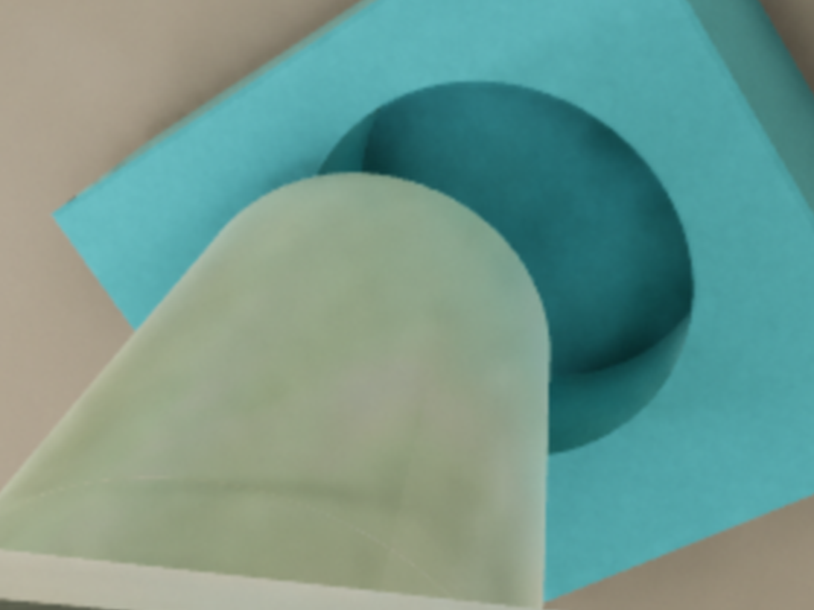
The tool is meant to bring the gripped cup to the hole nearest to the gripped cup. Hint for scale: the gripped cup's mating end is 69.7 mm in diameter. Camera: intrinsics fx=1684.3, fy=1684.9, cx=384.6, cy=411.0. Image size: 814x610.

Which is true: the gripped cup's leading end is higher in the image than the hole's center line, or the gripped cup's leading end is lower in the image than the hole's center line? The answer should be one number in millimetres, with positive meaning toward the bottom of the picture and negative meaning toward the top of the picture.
9.3
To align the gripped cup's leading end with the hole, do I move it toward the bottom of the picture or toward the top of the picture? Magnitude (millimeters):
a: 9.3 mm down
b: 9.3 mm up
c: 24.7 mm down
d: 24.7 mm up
b
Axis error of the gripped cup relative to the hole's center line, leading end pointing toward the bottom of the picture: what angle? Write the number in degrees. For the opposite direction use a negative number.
-1.7
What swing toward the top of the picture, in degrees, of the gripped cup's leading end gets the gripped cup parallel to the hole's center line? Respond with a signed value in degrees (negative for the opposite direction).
-1.7
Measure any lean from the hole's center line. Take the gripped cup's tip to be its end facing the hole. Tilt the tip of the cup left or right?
Right
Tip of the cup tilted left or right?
Left
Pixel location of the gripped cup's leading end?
(369, 338)
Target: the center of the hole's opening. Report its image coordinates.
(489, 279)
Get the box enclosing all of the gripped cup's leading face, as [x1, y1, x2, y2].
[195, 170, 548, 490]
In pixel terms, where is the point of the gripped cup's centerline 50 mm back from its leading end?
(311, 488)
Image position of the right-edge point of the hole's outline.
(692, 305)
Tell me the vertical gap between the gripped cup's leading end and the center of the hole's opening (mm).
11.6 mm
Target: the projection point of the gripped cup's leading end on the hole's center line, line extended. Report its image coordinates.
(472, 305)
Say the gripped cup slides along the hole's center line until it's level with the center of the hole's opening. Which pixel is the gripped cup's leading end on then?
(388, 312)
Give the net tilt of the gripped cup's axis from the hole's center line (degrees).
8.5 degrees
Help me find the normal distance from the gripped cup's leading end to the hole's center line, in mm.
21.1 mm
